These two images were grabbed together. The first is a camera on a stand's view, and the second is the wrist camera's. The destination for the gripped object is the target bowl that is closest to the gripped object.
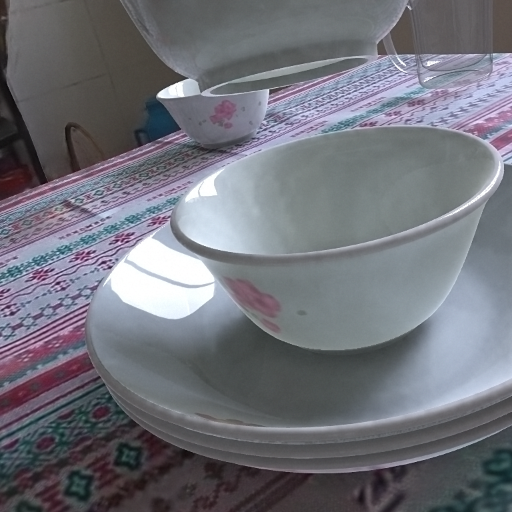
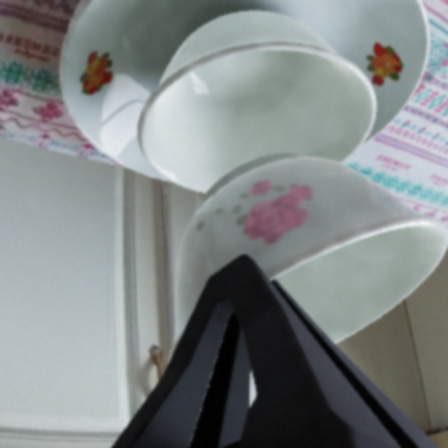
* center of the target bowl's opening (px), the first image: (328,178)
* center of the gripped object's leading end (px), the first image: (288,77)
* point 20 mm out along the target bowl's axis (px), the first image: (317,120)
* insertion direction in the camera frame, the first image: [0.23, 0.87, 0.44]
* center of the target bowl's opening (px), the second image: (260,134)
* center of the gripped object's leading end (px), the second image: (258,199)
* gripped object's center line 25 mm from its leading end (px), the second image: (284,250)
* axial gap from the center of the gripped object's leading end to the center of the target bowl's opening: 35.7 mm
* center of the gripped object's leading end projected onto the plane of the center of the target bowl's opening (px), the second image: (247,129)
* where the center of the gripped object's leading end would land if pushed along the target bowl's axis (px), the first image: (310,186)

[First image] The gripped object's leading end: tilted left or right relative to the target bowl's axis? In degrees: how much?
2 degrees left

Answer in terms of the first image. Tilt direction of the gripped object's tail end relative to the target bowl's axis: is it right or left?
right

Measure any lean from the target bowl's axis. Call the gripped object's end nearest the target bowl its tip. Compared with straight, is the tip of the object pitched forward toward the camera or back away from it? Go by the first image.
The tip is pitched forward toward the camera.

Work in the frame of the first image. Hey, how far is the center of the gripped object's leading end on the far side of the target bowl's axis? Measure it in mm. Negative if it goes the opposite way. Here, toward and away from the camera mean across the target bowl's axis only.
-3.6

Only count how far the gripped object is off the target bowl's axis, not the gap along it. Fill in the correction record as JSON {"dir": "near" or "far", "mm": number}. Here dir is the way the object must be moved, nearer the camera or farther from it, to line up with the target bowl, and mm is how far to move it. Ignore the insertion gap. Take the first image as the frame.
{"dir": "far", "mm": 3.6}

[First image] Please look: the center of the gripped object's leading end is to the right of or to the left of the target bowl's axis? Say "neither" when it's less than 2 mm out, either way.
left
